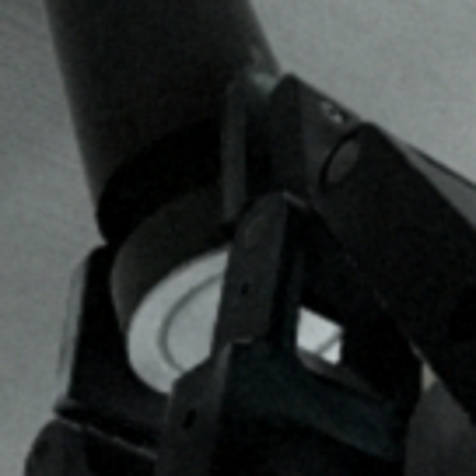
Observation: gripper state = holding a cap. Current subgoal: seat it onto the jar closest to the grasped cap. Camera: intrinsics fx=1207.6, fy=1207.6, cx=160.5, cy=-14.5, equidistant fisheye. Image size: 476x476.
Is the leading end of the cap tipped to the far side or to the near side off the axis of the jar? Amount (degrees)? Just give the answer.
4.4 degrees to the far side
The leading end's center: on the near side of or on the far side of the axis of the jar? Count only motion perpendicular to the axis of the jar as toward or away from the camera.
near side
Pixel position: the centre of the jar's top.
(210, 198)
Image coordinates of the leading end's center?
(236, 263)
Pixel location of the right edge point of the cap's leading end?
(356, 222)
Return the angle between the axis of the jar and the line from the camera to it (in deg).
53.2
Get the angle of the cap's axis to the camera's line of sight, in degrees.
52.1
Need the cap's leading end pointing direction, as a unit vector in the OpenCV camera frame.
[-0.21, -0.59, 0.78]
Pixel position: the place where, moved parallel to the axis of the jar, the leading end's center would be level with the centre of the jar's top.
(207, 177)
